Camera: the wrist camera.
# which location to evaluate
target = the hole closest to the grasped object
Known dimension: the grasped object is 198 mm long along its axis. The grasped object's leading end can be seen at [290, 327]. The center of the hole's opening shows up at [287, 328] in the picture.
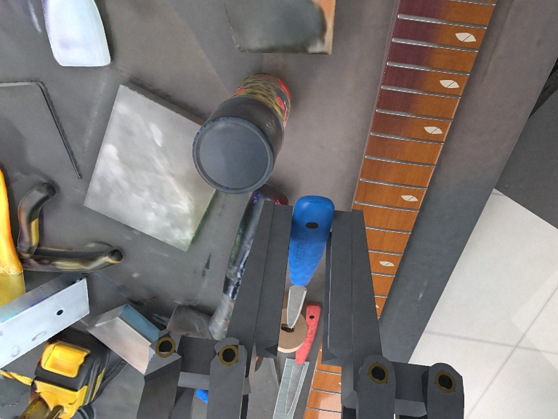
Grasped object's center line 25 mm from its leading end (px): [292, 319]
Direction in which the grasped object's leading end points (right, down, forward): [-0.02, 0.52, 0.85]
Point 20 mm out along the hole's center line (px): [288, 323]
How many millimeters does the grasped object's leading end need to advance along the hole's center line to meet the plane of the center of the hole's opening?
Unclear from nearly end-on: about 0 to 11 mm. A side view would help.
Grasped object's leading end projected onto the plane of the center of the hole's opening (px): [290, 328]
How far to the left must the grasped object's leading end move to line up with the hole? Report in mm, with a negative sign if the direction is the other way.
2
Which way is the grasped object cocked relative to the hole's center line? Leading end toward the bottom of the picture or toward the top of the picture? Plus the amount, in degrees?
3 degrees down
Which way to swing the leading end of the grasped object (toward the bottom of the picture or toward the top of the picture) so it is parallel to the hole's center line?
Up
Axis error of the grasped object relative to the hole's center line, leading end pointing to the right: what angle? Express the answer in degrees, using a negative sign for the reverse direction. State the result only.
-1
